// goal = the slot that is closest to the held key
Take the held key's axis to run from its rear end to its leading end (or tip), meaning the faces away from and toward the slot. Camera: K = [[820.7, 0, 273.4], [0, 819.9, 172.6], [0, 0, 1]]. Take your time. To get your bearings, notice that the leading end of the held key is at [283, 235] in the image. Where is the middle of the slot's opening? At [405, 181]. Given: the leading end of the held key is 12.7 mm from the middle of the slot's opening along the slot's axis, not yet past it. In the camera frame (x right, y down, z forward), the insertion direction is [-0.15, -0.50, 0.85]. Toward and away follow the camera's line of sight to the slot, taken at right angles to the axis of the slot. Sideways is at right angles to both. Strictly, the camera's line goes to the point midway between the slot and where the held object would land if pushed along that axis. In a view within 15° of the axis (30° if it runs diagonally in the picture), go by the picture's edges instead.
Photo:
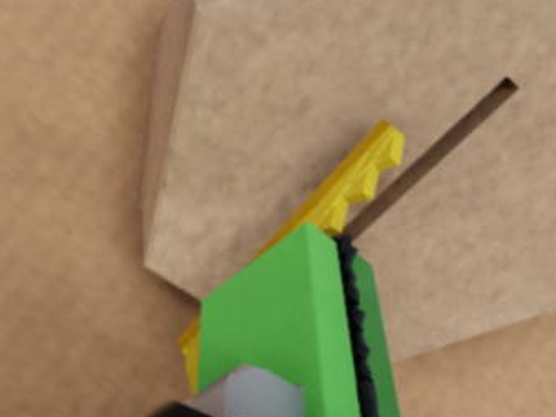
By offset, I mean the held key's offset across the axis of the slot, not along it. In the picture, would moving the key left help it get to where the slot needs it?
No
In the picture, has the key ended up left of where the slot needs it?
Yes
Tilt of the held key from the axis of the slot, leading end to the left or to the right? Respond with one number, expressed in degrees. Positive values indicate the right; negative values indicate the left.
-8
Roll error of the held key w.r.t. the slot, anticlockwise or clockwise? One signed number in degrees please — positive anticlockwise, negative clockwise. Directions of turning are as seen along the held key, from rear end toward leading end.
-1
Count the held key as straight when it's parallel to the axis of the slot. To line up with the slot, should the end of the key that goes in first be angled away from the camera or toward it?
toward
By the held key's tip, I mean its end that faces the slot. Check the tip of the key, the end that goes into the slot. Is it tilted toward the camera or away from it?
Away from it
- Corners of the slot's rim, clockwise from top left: [300, 267], [507, 75], [519, 88], [314, 276]
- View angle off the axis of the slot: 36 degrees
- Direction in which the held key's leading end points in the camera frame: [-0.25, -0.39, 0.88]
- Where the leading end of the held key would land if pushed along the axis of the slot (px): [271, 194]
